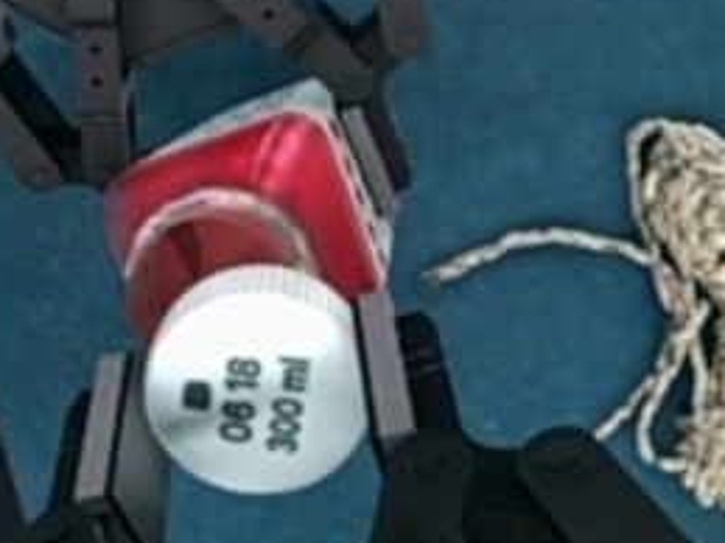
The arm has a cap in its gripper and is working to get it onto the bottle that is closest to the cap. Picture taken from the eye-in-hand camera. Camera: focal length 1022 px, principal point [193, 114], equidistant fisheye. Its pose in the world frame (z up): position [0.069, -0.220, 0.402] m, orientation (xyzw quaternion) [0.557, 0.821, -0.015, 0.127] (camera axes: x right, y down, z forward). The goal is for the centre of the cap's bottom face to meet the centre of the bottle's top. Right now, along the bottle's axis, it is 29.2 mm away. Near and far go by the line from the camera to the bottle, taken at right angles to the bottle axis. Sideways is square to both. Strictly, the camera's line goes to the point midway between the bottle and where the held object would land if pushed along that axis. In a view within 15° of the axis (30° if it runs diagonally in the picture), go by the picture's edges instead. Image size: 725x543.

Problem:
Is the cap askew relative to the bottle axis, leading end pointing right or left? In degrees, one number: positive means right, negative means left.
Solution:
-7.0

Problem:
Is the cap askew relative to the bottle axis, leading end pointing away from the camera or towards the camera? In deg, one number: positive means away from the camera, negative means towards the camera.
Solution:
-2.1

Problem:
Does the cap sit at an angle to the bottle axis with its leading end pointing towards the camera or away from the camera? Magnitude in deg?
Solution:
2.1° towards

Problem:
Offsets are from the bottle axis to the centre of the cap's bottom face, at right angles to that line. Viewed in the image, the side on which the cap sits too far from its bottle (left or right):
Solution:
Right

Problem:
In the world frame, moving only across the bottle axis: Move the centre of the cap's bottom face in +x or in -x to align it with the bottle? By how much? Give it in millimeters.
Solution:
0.3 mm -x

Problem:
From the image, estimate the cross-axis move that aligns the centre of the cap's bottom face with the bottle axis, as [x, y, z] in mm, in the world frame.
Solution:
[-0.3, -15.5, 0.0]

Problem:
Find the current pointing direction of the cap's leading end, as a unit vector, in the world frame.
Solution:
[-0.05, -0.12, -0.99]

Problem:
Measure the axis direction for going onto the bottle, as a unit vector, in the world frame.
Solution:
[0.00, 0.00, -1.00]

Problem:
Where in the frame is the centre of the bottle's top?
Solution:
[220, 283]

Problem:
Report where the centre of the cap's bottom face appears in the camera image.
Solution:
[263, 359]

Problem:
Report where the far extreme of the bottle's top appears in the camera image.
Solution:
[175, 361]

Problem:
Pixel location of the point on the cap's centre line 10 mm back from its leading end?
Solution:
[259, 383]

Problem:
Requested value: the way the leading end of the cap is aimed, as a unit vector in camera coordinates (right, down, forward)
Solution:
[0.14, -0.21, 0.97]

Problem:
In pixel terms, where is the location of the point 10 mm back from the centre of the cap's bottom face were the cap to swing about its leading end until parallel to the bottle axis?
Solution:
[254, 378]

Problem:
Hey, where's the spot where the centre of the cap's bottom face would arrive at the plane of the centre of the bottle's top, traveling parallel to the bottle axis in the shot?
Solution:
[285, 313]
